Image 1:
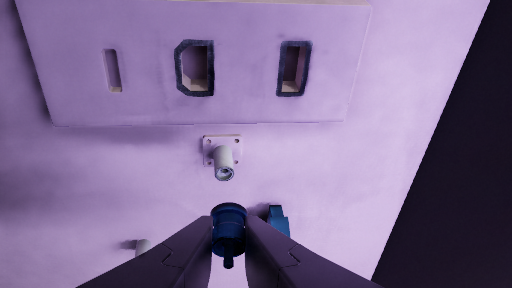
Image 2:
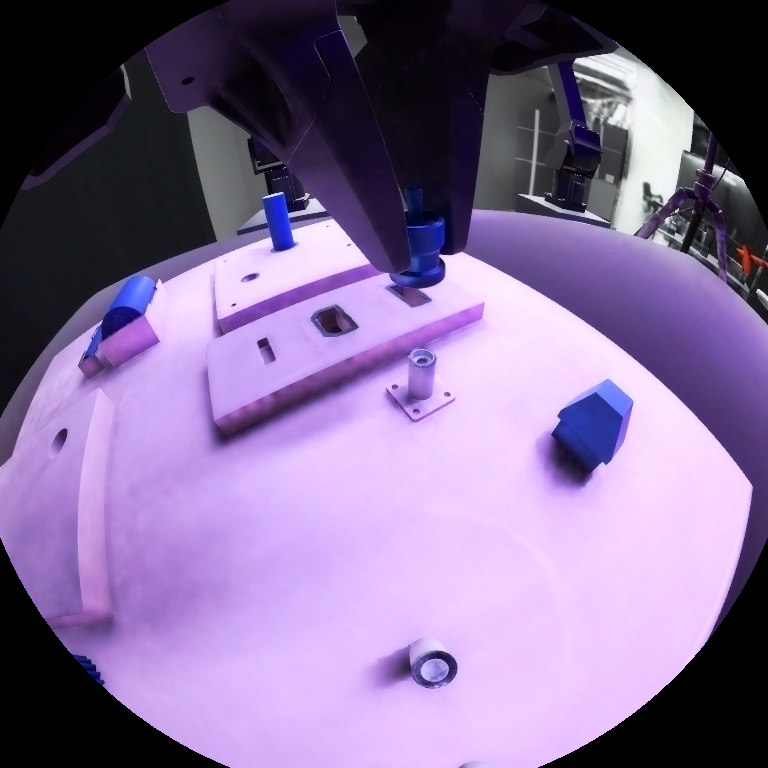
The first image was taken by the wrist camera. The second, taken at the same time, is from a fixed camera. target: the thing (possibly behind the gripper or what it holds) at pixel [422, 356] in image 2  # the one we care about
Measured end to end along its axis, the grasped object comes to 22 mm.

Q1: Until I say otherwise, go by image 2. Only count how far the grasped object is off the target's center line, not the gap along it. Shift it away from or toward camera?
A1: Toward
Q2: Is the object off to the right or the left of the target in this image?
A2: The left
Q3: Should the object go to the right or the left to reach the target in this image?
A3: The right
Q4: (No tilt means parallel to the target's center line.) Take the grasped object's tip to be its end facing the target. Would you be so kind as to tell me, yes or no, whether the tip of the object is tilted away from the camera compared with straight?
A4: Yes
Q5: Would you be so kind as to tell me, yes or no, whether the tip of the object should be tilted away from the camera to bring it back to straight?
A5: No
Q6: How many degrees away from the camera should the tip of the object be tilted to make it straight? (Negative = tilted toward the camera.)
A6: -5.1°
